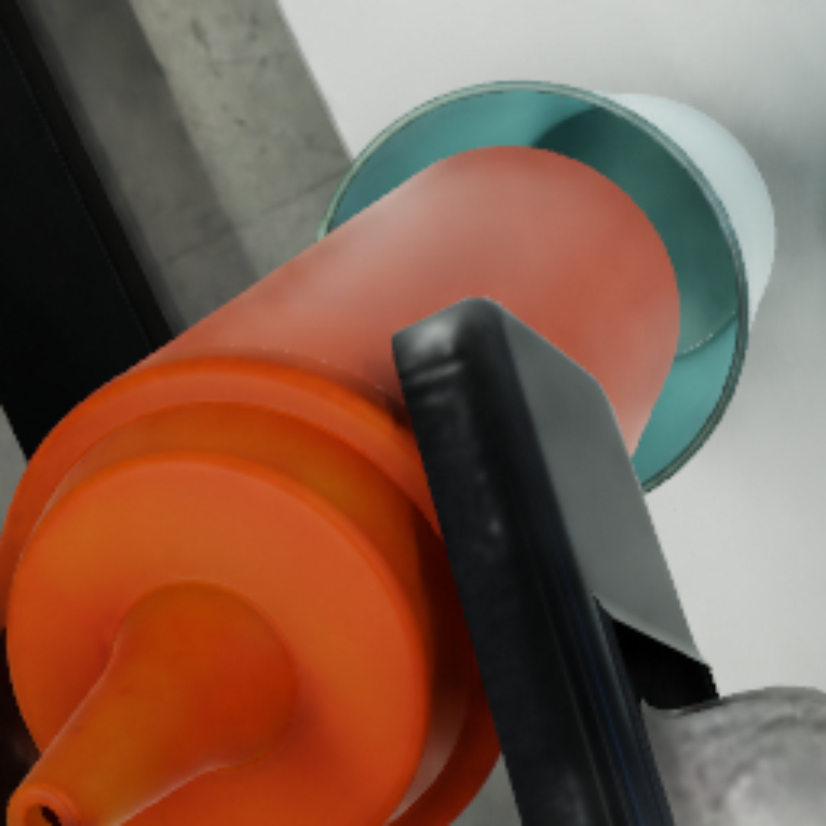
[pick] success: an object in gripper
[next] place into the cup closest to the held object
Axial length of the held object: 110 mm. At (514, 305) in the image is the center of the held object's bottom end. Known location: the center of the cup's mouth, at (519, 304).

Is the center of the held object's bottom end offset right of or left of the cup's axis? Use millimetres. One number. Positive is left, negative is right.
-0.2
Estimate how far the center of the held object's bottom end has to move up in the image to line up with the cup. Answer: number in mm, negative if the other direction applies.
-0.3
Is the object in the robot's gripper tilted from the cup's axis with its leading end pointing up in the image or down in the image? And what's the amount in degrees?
5° up
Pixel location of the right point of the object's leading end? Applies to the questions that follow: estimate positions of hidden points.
(681, 313)
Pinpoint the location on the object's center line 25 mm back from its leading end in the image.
(459, 370)
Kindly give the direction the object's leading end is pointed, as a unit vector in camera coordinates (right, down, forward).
[0.33, -0.18, 0.93]
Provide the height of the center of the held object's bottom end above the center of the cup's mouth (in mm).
3.1
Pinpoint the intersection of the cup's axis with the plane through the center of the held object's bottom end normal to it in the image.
(512, 308)
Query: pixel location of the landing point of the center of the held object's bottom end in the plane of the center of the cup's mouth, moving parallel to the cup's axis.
(521, 301)
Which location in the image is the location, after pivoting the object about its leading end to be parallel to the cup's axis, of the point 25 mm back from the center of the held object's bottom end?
(451, 345)
